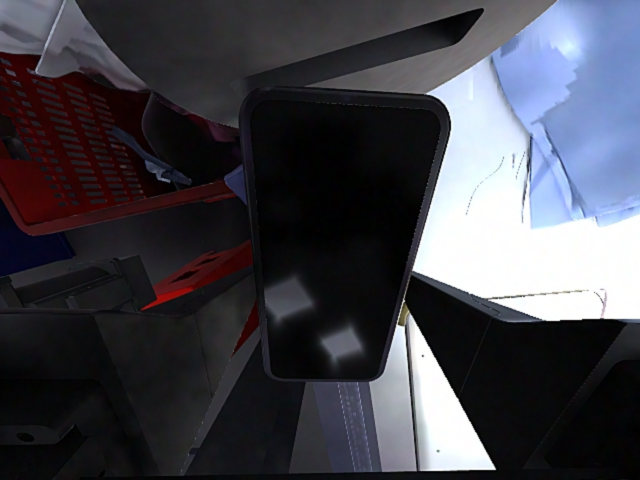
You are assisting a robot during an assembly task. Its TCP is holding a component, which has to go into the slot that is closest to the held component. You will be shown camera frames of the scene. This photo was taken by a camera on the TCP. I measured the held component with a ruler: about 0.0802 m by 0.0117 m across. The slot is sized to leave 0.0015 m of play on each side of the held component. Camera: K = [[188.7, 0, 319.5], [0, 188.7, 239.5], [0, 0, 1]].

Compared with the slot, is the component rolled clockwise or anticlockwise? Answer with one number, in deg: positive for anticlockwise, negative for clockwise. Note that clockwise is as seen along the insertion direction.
-6

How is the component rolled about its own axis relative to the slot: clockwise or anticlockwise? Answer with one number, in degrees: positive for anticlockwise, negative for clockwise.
-6

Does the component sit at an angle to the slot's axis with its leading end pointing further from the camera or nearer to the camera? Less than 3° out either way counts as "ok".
Nearer

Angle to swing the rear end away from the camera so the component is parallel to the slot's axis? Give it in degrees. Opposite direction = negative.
-7

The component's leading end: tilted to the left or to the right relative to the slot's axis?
Right

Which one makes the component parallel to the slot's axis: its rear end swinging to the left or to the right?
Right

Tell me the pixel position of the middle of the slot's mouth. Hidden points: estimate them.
(344,62)

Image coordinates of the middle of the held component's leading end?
(347,92)

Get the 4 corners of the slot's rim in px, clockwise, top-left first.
(226,82), (489,4), (458,43), (246,102)

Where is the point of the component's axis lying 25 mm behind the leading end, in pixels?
(341,165)

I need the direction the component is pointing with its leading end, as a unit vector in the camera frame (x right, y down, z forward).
[0.05, -0.92, -0.39]

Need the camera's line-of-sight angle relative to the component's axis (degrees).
75

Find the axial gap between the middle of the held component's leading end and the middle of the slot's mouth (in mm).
9

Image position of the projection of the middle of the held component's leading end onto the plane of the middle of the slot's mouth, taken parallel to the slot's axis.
(344,64)
